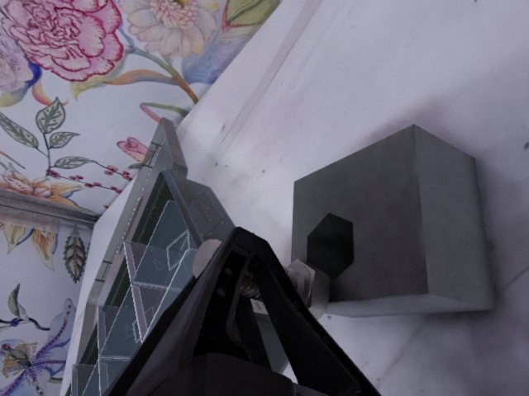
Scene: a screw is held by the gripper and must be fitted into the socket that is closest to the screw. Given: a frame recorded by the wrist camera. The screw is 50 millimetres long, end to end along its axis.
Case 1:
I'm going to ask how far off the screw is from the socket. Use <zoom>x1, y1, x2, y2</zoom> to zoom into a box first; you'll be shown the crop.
<zoom>150, 106, 440, 396</zoom>
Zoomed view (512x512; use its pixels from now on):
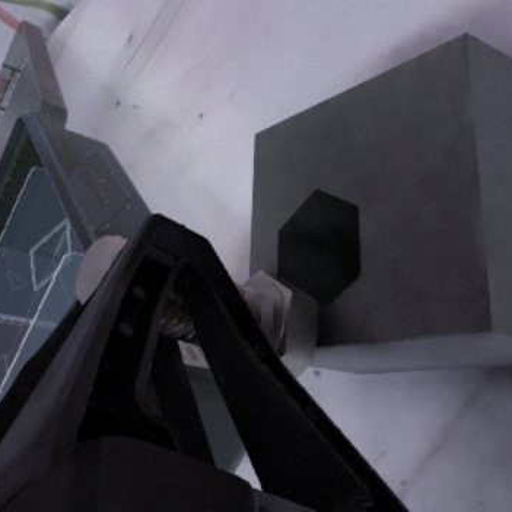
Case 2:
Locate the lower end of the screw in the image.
(282, 337)
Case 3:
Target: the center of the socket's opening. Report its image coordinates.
(316, 251)
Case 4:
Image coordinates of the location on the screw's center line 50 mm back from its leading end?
(93, 269)
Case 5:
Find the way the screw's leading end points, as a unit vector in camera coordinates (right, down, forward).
[0.78, 0.38, 0.49]
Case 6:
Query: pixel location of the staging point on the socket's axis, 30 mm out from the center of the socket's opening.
(210, 223)
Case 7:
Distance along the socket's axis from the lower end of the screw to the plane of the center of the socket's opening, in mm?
2.6 mm
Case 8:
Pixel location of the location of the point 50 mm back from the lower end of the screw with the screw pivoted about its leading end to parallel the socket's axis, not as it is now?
(83, 302)
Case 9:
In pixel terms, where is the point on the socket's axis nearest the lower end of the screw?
(307, 249)
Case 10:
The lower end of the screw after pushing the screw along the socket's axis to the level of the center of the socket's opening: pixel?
(290, 339)
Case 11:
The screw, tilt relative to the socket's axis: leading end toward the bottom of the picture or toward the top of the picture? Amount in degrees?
Down, 7 deg
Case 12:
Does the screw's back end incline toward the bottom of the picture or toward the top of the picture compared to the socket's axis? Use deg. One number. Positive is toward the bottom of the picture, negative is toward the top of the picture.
-7
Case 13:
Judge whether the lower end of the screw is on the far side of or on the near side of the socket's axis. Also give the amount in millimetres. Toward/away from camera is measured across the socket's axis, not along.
Far side, 2.7 mm
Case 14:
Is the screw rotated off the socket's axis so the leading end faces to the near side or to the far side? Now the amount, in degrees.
0 deg
